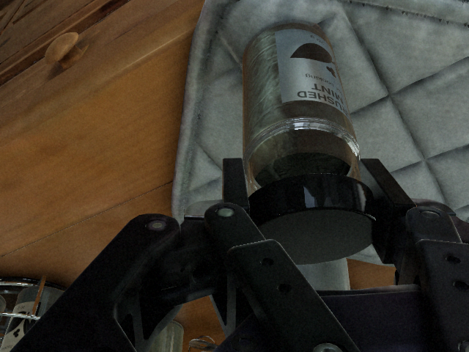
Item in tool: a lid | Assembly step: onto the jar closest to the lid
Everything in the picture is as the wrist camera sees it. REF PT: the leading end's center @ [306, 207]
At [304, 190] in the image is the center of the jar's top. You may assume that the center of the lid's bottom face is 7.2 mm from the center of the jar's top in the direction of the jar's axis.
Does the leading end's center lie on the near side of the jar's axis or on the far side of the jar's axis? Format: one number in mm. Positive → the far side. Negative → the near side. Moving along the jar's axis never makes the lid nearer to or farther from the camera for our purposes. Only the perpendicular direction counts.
+0.8
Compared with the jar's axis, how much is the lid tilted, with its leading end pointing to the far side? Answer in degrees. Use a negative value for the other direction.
-11
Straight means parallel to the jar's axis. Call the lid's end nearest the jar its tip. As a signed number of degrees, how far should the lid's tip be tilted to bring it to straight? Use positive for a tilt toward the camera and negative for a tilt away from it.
-11°
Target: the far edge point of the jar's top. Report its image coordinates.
[308, 225]
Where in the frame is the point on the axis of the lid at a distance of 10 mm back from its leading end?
[310, 234]
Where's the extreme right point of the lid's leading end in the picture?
[373, 199]
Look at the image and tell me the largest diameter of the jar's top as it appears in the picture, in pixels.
115 px
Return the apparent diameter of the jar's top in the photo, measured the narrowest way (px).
75 px
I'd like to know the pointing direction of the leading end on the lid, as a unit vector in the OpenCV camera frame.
[-0.04, -0.84, 0.54]
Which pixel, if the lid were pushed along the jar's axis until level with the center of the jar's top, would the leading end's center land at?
[304, 192]
